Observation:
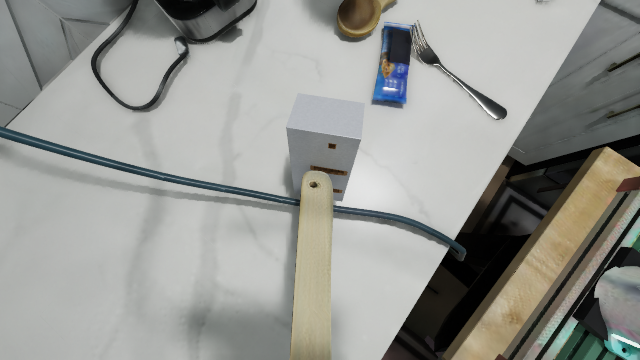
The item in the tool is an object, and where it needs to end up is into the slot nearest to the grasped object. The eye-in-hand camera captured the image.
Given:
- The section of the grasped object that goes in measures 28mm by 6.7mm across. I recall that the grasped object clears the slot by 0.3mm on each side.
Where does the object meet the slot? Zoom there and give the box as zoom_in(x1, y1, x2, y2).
zoom_in(210, 140, 360, 290)
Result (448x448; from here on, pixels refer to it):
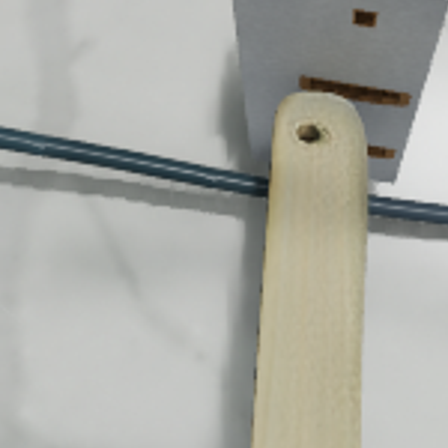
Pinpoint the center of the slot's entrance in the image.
[354, 92]
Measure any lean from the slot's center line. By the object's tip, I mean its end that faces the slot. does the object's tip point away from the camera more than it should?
yes
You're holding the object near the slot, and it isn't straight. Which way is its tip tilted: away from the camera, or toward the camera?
away
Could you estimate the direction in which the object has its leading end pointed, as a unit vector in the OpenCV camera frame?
[0.00, -0.74, 0.67]
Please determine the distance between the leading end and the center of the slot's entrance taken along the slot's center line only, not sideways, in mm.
3.9 mm
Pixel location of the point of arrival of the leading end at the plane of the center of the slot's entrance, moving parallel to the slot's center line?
[321, 87]
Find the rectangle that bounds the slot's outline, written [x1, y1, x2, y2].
[310, 79, 399, 103]
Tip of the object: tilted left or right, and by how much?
Left by 8.6°
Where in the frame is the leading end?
[318, 97]
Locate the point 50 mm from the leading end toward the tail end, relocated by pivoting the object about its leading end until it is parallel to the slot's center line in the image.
[286, 246]
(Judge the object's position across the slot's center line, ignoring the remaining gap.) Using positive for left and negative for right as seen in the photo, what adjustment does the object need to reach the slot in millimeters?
-10.7 mm
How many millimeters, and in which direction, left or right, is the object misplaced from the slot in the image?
10.7 mm, left
